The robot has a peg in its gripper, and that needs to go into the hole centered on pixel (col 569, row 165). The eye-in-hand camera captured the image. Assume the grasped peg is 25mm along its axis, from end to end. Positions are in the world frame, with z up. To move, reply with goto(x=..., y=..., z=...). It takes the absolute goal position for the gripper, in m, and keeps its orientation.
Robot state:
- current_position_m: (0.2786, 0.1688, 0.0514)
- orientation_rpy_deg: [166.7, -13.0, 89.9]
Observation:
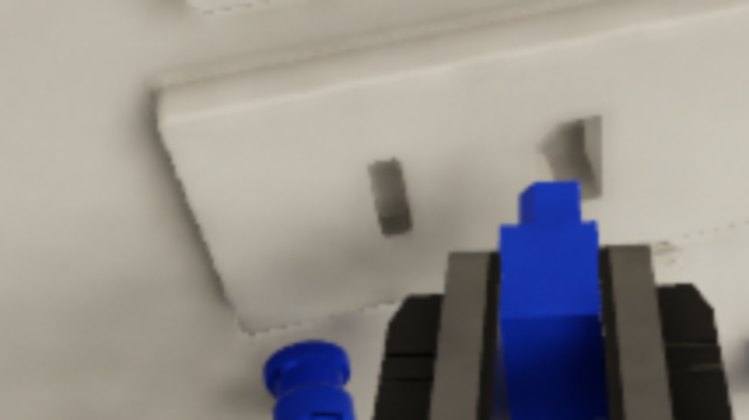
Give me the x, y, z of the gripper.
(0.2786, 0.1688, 0.0514)

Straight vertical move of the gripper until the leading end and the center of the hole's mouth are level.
goto(x=0.2786, y=0.1688, z=0.0344)

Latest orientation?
[166.7, -13.0, 89.9]

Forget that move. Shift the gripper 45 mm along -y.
goto(x=0.2786, y=0.1238, z=0.0514)
